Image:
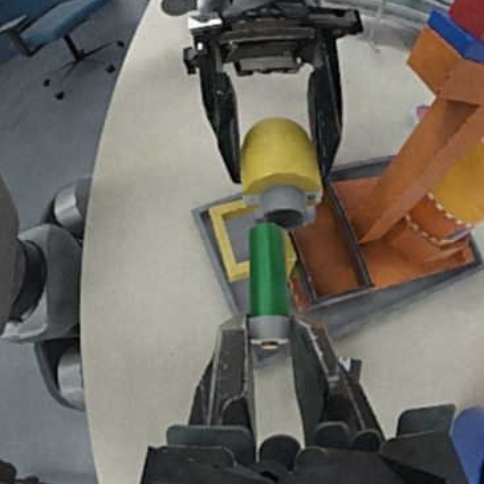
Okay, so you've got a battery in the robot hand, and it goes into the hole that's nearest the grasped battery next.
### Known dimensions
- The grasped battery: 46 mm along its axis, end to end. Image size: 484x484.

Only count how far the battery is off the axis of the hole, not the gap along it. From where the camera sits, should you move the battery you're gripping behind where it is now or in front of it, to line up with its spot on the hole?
Behind
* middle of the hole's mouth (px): x=284, y=220
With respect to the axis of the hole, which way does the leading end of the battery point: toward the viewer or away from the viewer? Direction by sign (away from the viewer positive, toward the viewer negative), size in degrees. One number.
-1
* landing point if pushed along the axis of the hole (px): x=265, y=217
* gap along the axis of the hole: 6.5 mm
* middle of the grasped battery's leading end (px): x=266, y=231
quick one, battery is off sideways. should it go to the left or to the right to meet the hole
to the right
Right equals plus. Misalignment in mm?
-7.8 mm
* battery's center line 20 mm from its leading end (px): x=267, y=278
